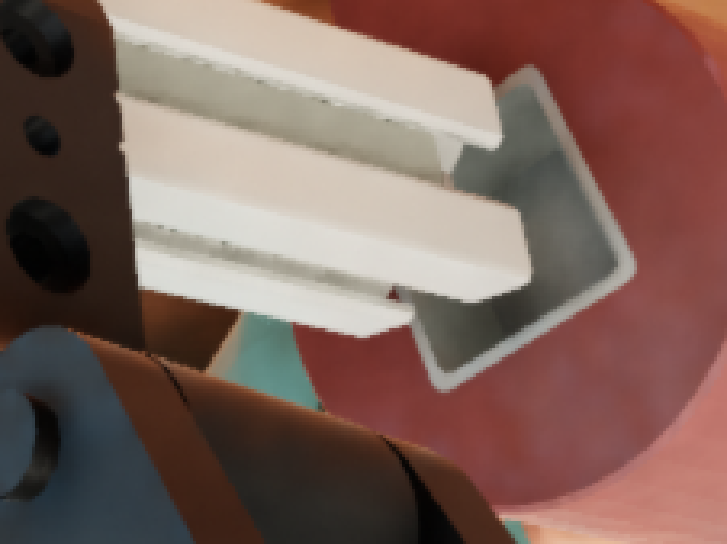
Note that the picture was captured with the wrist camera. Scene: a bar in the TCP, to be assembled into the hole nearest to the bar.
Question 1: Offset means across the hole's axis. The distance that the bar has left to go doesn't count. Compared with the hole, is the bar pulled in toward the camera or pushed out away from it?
Pulled in
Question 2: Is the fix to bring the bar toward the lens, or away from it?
Away from the lens, 2.1 mm.
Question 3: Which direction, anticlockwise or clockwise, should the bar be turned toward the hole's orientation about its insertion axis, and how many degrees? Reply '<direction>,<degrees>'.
anticlockwise,14
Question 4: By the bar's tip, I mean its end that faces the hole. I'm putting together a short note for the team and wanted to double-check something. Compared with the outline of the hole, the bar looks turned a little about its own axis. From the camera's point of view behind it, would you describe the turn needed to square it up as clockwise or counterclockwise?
Counterclockwise
